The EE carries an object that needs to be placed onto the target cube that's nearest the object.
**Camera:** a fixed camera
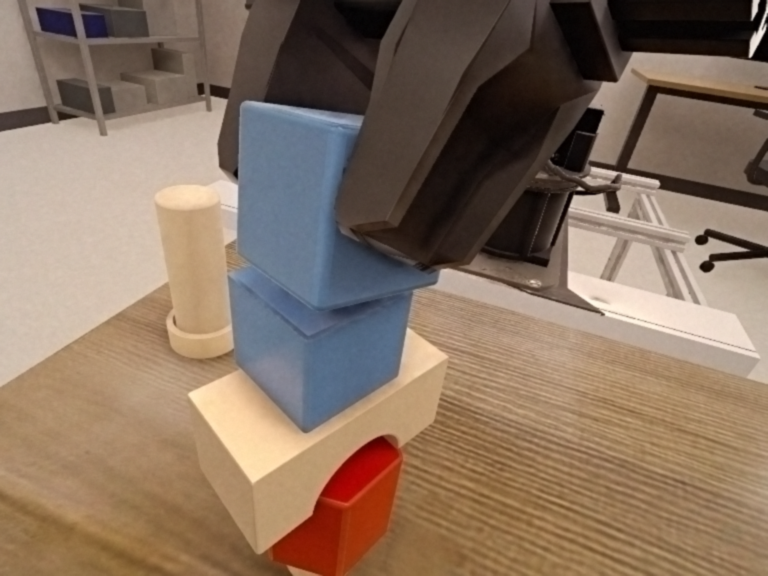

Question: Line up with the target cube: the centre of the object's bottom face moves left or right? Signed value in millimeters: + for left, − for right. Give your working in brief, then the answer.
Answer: Leading end at [338, 270], target cube at [321, 280]
Gap along the axis ≈ 6.4 mm
Pushed straight on, it lands at [336, 296]
Its miss has a component of 15.7 px right
Scale that way ≈ 4.67 px/mm
Offset = 15.7 / 4.67 = 3.4 mm
Answer: 3.4

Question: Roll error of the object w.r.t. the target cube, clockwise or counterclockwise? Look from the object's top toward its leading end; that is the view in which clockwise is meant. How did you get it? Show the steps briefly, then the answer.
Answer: Across its leading end, its midline runs from [269, 282] to [392, 261]
Matched to the target cube, that would run from [272, 284] to [389, 260]
So it's rolled about 3° clockwise
Answer: Clockwise

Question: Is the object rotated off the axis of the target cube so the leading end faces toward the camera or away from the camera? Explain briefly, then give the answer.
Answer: If it were straight, the object would be seen about 59° from end-on
It's seen about 68° from end-on
Its top leans 68 - 59 = 9° away from the camera, so its leading end points toward the camera
Answer: Toward

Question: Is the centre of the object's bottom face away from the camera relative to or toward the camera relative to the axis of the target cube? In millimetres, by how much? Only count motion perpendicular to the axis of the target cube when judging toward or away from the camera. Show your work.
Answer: Leading end at [338, 270], target cube at [321, 280]
Gap along the axis ≈ 6.4 mm
Pushed straight on, it lands at [336, 296]
Its miss has a component of 15.4 px toward the camera
Scale that way ≈ 2.55 px/mm
Offset = 15.4 / 2.55 = 6.0 mm
Answer: Toward, 6.0 mm

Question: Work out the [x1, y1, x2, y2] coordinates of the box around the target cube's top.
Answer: [224, 237, 416, 342]

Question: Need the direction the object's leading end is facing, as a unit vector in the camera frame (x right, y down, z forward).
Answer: [-0.16, 0.91, 0.39]

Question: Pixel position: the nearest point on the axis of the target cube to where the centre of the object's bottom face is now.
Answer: [322, 255]
